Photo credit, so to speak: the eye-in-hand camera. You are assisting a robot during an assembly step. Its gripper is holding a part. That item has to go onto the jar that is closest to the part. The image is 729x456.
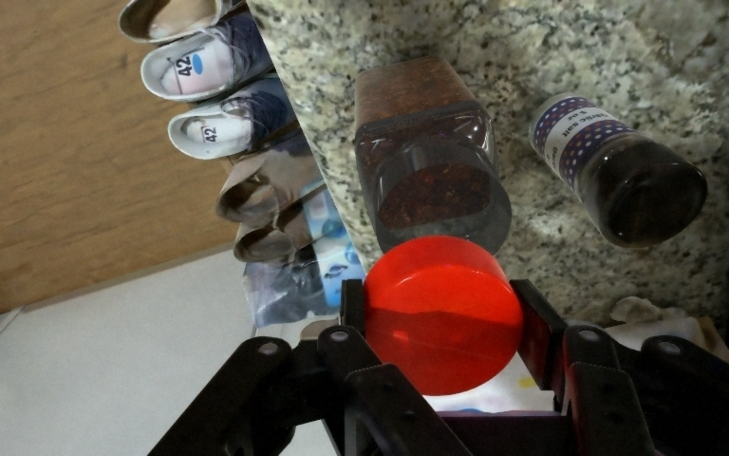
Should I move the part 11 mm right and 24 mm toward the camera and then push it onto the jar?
Not yet. Tilt the part's tail end 2.2° left and 6.1° away from the camera, pivoting on its leading end. Then make that move, and guide it straight on.
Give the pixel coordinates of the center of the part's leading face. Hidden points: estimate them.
[432, 300]
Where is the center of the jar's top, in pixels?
[443, 226]
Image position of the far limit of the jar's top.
[455, 277]
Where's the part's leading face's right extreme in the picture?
[505, 281]
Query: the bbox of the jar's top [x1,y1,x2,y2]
[375, 163, 511, 279]
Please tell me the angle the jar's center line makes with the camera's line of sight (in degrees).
33.8
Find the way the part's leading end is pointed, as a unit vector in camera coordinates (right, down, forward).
[-0.02, -0.44, 0.90]
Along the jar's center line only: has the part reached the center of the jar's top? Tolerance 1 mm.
No
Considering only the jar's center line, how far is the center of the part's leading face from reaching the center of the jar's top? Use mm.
11 mm
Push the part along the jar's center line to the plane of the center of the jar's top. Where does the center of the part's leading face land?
[428, 280]
